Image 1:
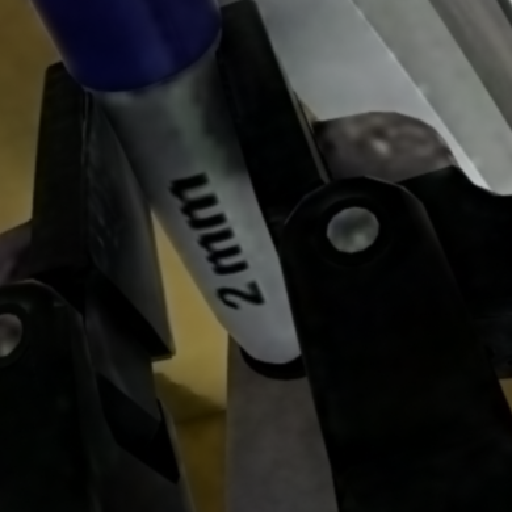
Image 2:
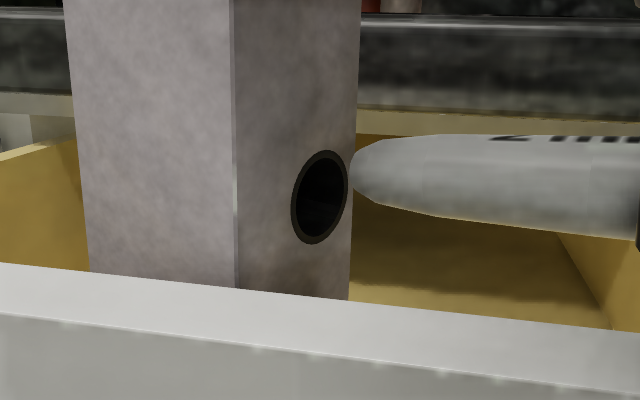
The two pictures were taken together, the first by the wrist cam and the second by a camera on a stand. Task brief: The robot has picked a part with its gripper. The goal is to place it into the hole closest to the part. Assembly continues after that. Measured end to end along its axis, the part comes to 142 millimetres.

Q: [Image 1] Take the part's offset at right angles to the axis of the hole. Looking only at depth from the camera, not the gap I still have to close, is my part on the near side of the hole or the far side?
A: It's on the near side.
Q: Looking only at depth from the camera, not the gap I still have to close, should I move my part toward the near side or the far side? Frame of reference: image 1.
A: Toward the far side.
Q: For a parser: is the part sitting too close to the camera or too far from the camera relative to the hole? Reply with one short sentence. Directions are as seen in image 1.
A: It is too close to the camera.
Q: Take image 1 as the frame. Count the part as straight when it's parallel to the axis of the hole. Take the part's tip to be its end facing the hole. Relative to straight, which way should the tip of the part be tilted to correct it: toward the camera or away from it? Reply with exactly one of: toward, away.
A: toward
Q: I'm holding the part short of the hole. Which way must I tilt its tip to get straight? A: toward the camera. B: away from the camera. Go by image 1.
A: A
